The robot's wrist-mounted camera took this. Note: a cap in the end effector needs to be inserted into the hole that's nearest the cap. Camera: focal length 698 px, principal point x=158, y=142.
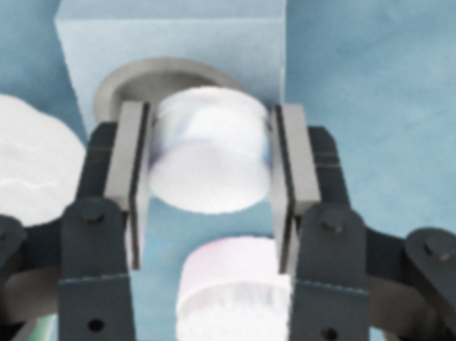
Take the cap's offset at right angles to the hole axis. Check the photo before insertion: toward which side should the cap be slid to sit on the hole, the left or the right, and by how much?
The left, 9.5 mm
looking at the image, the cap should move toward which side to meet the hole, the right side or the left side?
the left side
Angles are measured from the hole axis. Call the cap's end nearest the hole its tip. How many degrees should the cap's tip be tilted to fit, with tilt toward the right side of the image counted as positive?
4.3°
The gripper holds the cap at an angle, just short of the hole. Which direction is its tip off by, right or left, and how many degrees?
Left, 4.3 degrees
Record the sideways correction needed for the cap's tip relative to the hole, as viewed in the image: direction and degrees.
Right, 4.3°
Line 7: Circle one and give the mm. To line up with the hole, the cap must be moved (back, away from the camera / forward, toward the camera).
Back, away from the camera, 4.5 mm
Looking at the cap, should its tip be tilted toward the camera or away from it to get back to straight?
away
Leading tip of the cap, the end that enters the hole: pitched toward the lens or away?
Toward the lens
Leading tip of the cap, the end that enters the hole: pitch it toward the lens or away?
Away
